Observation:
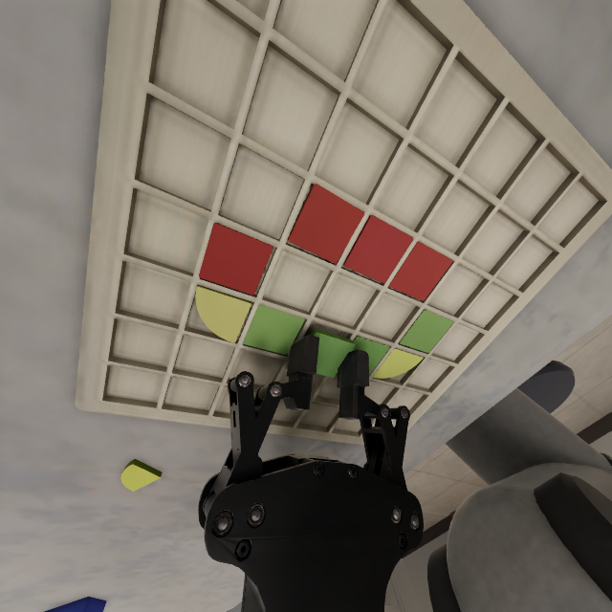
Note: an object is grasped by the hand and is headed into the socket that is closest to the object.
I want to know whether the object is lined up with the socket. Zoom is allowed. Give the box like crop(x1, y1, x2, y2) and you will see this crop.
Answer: crop(270, 290, 390, 410)
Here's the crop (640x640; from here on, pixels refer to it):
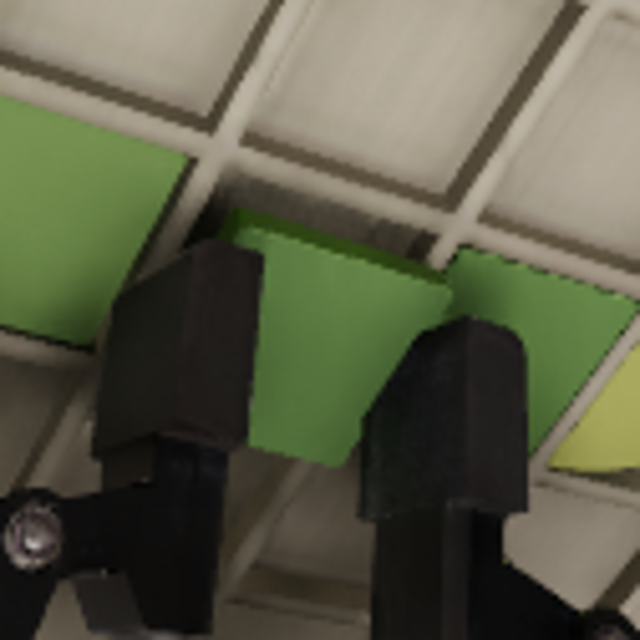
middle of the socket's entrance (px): (278, 299)
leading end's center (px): (286, 332)
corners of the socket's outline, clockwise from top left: (224, 165), (441, 235), (326, 414), (116, 361)
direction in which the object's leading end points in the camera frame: [-0.17, -0.47, 0.87]
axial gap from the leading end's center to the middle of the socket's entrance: 3.5 mm
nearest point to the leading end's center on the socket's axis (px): (286, 320)
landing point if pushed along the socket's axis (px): (278, 311)
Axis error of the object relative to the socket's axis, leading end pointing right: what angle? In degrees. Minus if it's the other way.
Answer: -1
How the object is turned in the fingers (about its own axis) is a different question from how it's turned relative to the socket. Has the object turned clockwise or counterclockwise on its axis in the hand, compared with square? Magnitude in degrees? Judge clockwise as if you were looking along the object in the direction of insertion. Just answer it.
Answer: 0°
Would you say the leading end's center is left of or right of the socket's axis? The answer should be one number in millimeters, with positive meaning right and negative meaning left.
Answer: -0.5
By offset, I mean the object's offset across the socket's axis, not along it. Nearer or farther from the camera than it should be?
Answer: farther
